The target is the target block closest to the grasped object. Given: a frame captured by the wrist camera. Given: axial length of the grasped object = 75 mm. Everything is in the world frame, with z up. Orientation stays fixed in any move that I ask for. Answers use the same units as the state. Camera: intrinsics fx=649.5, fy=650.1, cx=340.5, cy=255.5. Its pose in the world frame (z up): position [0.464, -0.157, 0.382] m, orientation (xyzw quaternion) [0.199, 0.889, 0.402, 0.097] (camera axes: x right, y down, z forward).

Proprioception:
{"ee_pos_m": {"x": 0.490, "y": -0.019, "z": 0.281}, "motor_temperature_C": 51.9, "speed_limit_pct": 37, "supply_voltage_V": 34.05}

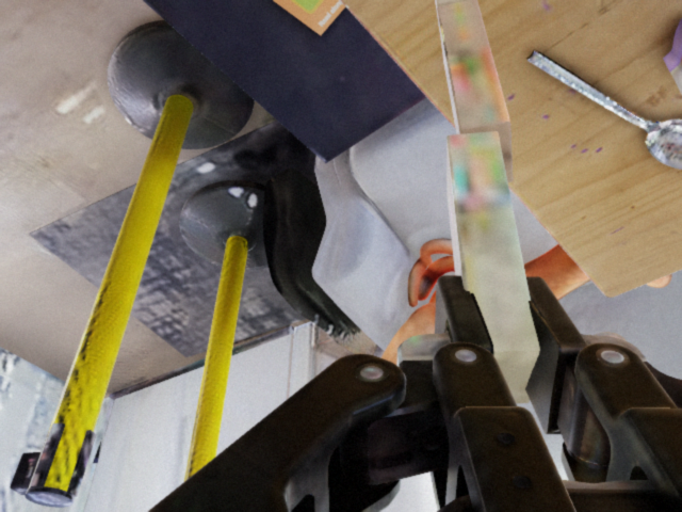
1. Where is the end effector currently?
{"x": 0.490, "y": -0.019, "z": 0.281}
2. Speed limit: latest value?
37%
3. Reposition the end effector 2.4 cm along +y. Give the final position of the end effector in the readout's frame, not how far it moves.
{"x": 0.490, "y": 0.005, "z": 0.281}
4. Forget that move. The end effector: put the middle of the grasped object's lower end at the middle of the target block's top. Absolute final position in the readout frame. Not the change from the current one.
{"x": 0.485, "y": -0.018, "z": 0.279}
